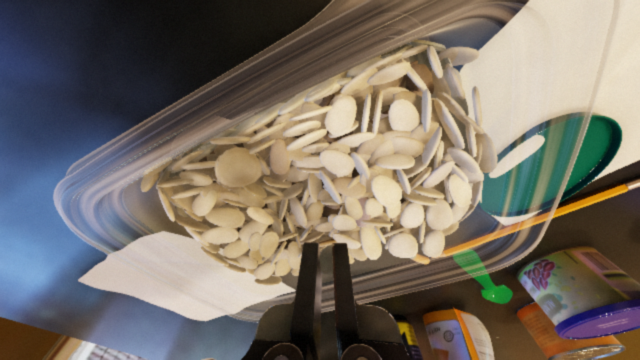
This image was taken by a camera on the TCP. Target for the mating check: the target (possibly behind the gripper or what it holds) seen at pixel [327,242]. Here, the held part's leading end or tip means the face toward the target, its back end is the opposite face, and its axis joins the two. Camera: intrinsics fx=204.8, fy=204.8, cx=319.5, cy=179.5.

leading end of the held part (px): [330, 258]
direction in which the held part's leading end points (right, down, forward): [-0.04, -0.51, 0.86]
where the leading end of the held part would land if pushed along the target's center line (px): [329, 254]
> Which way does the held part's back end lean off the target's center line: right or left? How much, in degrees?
0 deg
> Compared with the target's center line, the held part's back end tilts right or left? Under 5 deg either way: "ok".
ok
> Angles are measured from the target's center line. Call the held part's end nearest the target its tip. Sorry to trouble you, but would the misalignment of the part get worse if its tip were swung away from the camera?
Yes
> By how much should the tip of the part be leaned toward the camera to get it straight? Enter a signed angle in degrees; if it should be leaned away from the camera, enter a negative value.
7°
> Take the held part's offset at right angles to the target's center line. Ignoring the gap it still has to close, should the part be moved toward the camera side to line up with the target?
Yes
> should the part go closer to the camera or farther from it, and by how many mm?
closer to the camera, 9.0 mm
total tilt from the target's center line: 7 deg
